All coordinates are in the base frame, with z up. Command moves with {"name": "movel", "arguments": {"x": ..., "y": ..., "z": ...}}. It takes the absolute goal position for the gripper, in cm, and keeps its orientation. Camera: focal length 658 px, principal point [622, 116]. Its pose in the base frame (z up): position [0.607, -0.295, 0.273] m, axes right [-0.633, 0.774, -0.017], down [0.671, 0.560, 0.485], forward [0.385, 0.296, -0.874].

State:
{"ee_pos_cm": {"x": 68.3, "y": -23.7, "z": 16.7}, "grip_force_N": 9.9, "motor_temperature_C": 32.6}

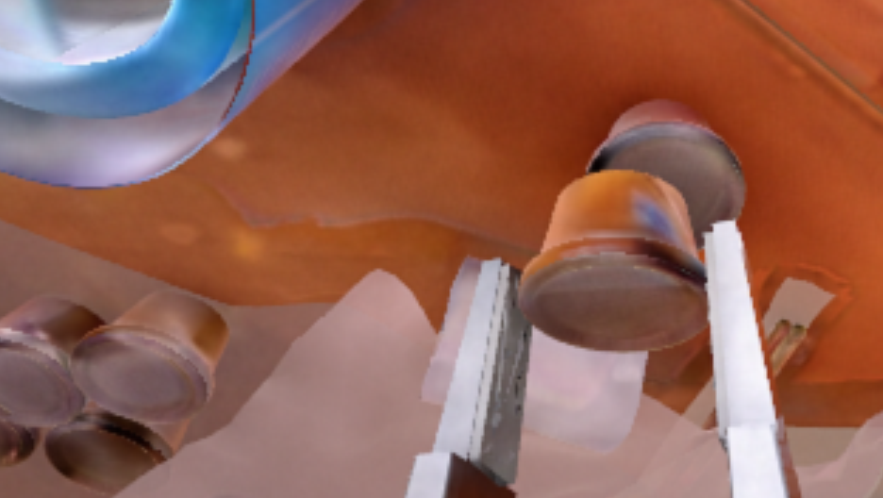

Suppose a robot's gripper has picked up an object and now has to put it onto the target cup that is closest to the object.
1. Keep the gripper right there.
{"name": "movel", "arguments": {"x": 68.3, "y": -23.7, "z": 16.7}}
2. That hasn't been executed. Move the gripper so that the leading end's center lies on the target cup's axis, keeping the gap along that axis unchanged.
{"name": "movel", "arguments": {"x": 68.1, "y": -22.5, "z": 16.7}}
